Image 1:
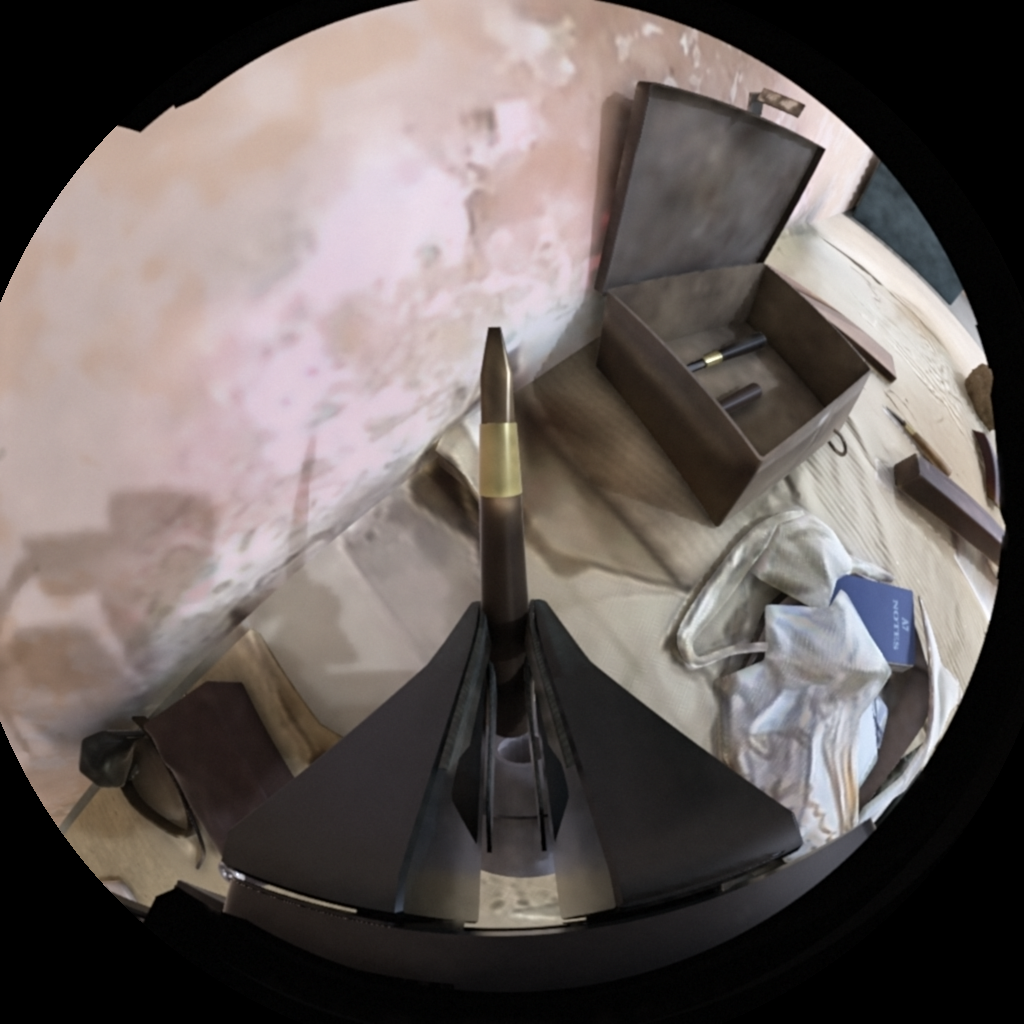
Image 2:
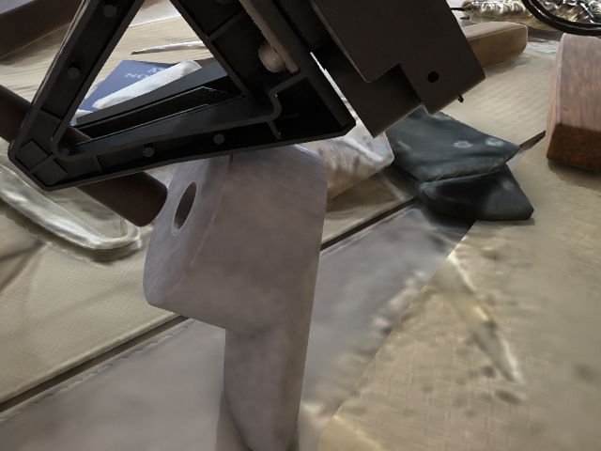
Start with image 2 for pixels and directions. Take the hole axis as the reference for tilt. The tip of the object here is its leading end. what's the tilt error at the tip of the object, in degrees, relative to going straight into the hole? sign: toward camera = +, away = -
-6°
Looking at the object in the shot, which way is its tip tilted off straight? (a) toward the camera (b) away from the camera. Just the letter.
b
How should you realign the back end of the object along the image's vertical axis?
Tilt it down
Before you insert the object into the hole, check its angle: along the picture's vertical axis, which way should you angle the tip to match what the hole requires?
Up
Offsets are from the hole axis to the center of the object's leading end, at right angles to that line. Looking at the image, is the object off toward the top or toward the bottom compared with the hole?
It's off toward the bottom of the image.
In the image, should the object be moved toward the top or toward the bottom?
Top
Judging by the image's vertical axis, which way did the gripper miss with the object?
Down
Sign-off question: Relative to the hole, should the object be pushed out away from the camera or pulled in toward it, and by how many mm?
Out away from the camera, 2.1 mm
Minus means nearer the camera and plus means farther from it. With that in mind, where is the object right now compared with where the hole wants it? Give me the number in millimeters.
-2.1 mm
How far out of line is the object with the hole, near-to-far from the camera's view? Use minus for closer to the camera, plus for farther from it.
-2.1 mm
